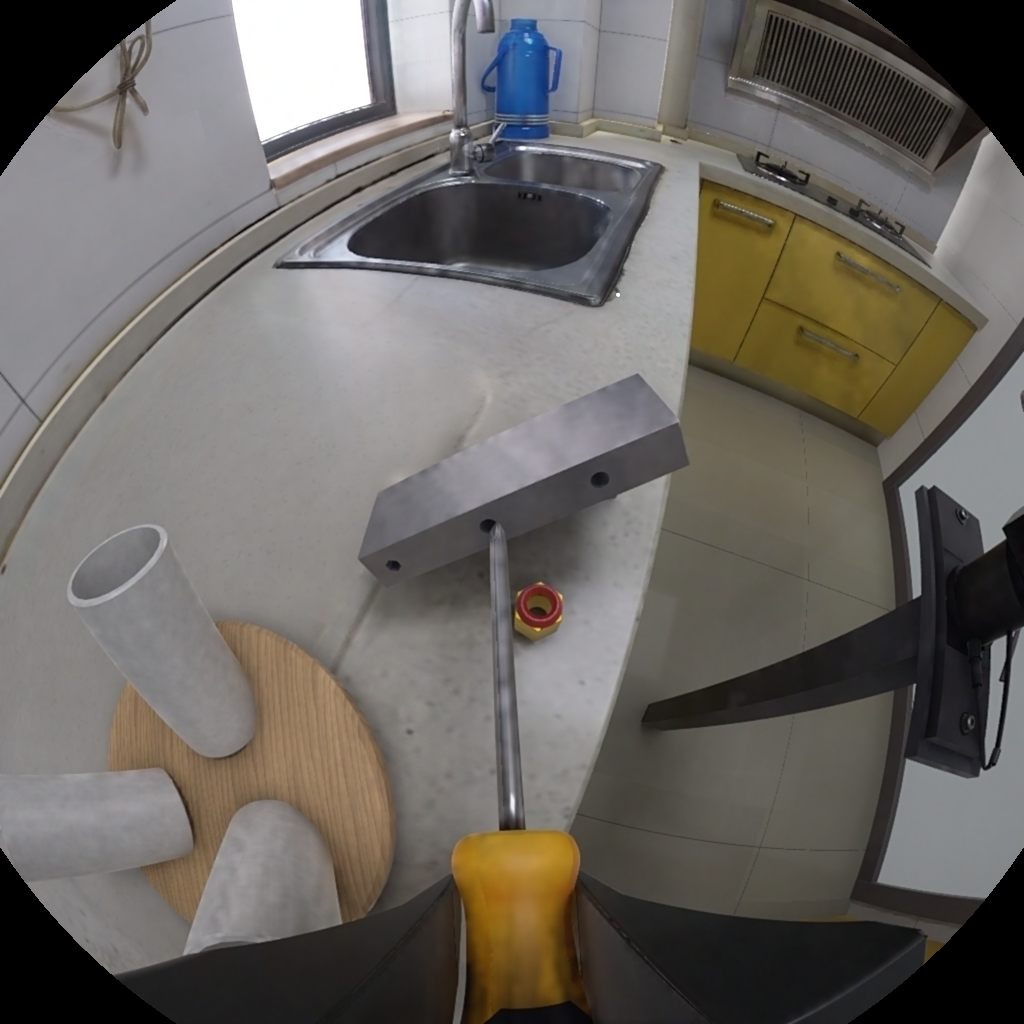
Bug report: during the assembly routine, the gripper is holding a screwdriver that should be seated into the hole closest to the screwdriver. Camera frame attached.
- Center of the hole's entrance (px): (488, 526)
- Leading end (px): (497, 523)
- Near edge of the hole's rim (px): (488, 519)
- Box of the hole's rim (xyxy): [479, 519, 497, 533]
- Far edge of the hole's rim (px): (489, 533)
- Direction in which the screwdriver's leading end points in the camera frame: [-0.05, -0.63, 0.78]
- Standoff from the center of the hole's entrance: 4.5 mm
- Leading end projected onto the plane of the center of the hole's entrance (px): (497, 515)
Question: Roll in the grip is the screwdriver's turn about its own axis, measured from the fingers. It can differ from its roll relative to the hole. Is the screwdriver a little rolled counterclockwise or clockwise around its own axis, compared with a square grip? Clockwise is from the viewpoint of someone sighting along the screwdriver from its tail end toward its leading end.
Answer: Counterclockwise
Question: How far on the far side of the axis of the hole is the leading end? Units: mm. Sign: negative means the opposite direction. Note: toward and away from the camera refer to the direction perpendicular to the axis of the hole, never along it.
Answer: -5.0
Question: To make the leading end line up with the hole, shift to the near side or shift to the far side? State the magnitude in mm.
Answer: 5.0 mm to the far side
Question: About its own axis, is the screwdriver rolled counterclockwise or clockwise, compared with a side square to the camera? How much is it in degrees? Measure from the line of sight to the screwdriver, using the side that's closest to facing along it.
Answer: 26° counterclockwise
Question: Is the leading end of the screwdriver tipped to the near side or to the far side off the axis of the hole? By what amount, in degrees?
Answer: 0°
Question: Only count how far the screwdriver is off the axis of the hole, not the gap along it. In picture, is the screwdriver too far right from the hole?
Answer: Yes
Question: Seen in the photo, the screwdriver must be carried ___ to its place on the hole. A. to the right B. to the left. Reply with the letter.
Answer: B
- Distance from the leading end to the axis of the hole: 5.9 mm
